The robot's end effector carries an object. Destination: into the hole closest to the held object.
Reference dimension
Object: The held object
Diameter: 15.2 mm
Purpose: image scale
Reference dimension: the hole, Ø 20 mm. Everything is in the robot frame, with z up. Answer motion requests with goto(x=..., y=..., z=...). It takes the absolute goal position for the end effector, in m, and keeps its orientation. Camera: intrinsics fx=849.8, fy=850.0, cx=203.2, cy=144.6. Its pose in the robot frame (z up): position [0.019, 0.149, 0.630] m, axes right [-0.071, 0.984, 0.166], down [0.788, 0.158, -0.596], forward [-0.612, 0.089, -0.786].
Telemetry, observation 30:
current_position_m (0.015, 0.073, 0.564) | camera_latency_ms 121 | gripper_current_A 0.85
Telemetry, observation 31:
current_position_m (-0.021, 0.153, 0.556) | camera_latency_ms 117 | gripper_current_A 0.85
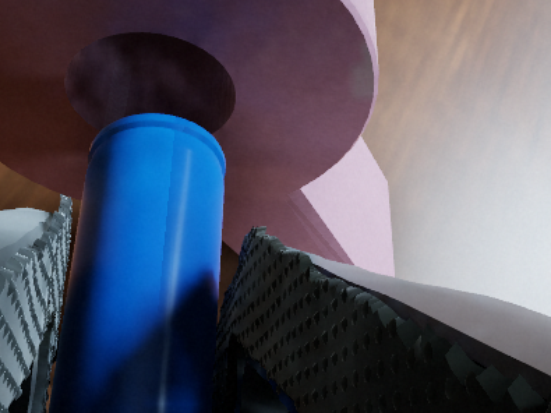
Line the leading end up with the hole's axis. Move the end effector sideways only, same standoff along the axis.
goto(x=-0.021, y=0.151, z=0.557)
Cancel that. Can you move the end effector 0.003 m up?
goto(x=-0.021, y=0.153, z=0.559)
